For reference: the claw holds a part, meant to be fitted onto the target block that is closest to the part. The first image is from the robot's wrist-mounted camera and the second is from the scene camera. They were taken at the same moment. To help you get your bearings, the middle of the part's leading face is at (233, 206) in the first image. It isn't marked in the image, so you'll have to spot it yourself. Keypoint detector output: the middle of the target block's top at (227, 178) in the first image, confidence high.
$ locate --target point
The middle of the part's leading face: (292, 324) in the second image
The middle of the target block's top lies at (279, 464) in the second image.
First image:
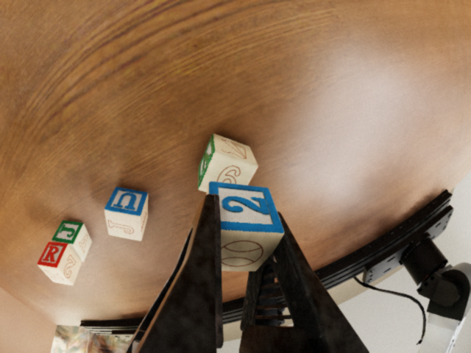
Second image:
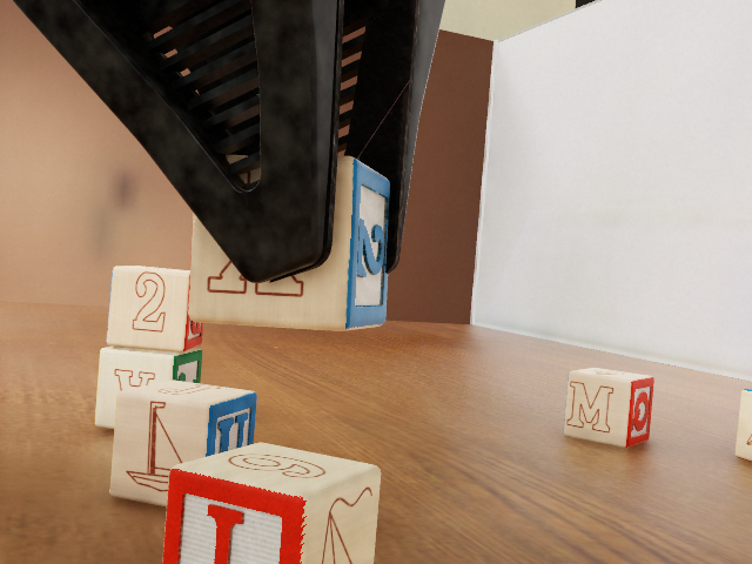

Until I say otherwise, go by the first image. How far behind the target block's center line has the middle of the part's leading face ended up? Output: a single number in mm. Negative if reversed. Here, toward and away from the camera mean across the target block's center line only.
0

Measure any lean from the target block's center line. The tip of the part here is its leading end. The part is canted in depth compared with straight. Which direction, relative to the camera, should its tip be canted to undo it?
Away from the camera

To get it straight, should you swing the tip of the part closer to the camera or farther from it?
farther

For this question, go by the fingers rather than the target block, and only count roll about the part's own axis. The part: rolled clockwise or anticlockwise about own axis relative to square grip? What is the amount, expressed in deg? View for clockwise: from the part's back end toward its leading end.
Anticlockwise, 12°

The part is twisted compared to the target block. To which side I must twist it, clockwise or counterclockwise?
Clockwise

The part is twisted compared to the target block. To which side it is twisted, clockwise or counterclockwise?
Counterclockwise

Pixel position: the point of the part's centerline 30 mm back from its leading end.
(240, 254)

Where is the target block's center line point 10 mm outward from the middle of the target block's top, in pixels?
(229, 187)

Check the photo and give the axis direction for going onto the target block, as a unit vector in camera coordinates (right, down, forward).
[-0.13, -0.53, 0.84]

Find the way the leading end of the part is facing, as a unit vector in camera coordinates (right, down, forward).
[-0.10, -0.56, 0.82]

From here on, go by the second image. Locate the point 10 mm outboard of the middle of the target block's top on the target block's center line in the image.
(284, 413)

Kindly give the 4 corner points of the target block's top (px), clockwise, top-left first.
(166, 464), (259, 440), (384, 464), (306, 496)

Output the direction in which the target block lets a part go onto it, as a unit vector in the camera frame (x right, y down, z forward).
[-0.08, 1.00, 0.02]

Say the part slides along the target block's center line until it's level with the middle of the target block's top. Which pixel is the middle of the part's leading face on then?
(281, 465)

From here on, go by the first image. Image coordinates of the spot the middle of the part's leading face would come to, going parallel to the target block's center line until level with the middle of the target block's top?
(228, 178)

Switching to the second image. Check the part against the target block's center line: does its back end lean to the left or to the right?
Left

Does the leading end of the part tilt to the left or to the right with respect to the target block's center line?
Right
